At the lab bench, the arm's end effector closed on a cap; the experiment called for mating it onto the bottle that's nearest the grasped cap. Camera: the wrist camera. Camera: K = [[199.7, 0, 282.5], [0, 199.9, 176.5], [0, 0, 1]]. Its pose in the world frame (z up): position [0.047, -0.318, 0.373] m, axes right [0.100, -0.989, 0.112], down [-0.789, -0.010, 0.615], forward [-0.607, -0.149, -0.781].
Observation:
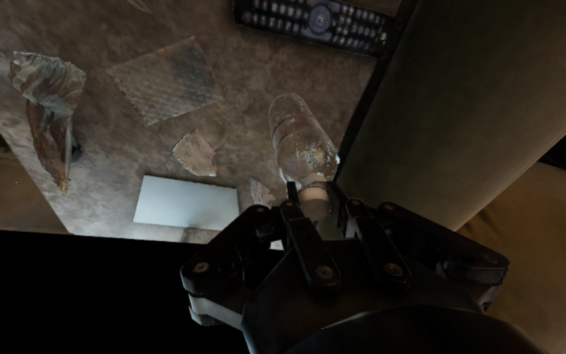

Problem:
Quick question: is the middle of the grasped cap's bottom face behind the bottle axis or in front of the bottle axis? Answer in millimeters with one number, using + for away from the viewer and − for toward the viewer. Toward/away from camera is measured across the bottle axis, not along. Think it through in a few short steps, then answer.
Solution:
Leading end at x=310, y=198, bottle at x=316, y=191
Gap along the axis ≈ 11.5 mm
Pushed straight on, it lands at x=308, y=189
Its miss has a component of 4.7 px toward the viewer
Scale that way ≈ 0.81 px/mm
Offset = 4.7 / 0.81 = 5.8 mm
So: -5.8
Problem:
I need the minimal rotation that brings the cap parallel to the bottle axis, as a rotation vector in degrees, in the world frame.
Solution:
[0, 1, 0]
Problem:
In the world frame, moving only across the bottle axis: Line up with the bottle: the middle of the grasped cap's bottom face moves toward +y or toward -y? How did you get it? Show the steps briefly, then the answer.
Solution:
Move to the right ≈ 6.4 mm, along [0.42, -0.91, 0.00]
Move away from the viewer ≈ 5.8 mm, along [-0.91, -0.42, 0.00]
y: 6.4 × -0.91 + 5.8 × -0.42 = -8.3 mm
So: -y
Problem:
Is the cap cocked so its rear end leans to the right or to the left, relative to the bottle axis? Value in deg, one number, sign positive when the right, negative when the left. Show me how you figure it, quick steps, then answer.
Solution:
Leading end at x=310, y=198
10 mm back along its center line: x=313, y=207
If it were straight, that would be at x=313, y=207
The difference has a component of 0.1 px to the left
At about 1.26 px/mm, that's 0.1 / 1.26 = 0.1 mm
Its rear end leans asin(0.1 / 10) = 1° that way, so its leading end points to the right
So: -1
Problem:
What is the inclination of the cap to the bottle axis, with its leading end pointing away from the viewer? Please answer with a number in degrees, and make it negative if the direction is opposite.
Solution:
0
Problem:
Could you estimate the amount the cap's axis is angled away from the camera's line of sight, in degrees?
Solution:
47
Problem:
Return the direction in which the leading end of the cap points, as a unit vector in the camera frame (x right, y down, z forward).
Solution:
[-0.11, -0.62, 0.78]
